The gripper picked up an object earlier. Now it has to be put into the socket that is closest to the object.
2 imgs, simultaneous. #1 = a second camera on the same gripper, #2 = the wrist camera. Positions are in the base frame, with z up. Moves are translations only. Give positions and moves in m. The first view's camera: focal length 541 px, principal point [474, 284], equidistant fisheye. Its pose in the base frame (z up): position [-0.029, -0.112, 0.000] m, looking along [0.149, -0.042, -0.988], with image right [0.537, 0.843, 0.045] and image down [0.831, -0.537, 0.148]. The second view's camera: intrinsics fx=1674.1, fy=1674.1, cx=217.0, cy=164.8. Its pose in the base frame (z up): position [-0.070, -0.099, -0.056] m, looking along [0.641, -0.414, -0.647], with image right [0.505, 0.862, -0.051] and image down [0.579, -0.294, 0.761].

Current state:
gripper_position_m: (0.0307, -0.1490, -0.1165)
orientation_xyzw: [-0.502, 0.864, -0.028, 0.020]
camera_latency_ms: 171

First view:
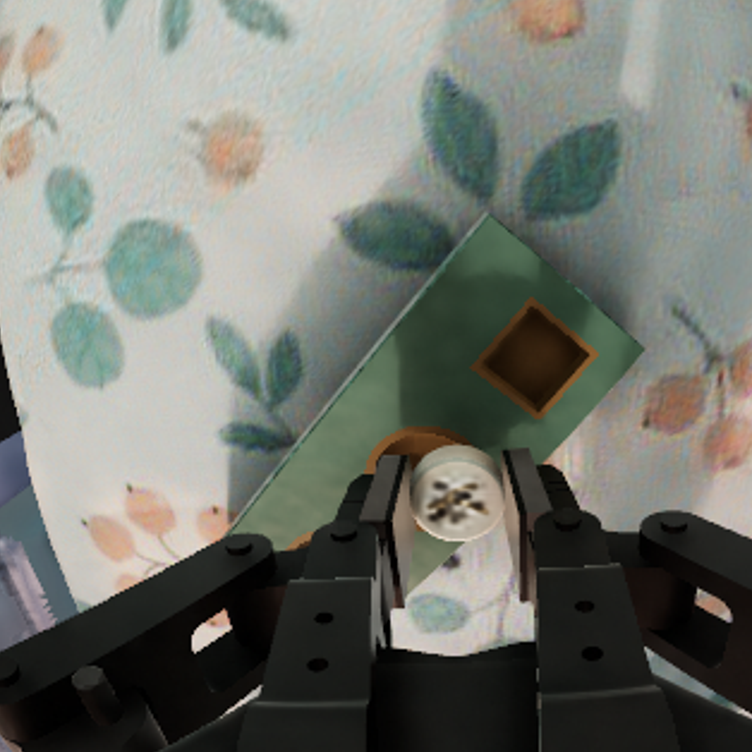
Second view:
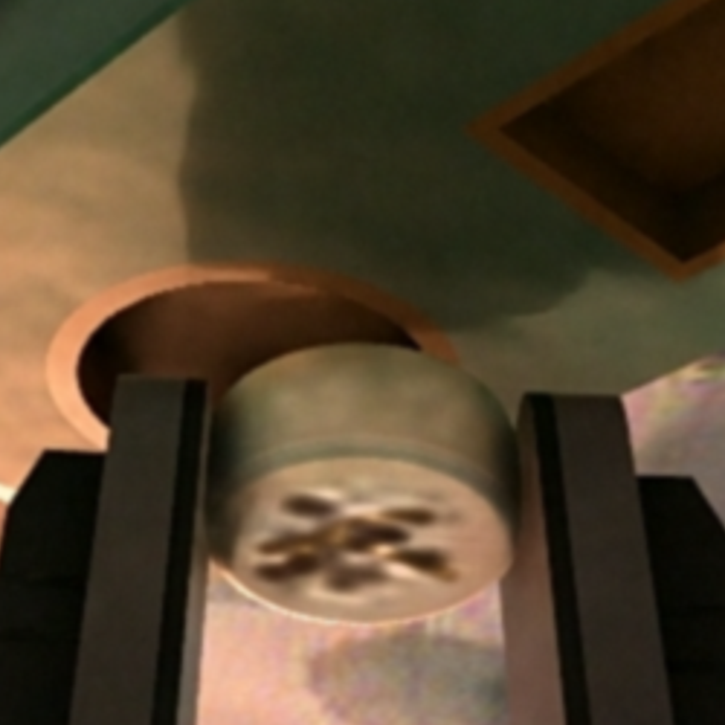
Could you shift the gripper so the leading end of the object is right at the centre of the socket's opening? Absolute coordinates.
(0.0272, -0.1568, -0.1213)

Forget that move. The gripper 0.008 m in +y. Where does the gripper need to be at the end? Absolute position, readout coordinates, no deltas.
(0.0307, -0.1410, -0.1165)

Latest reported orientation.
[-0.502, 0.864, -0.028, 0.020]
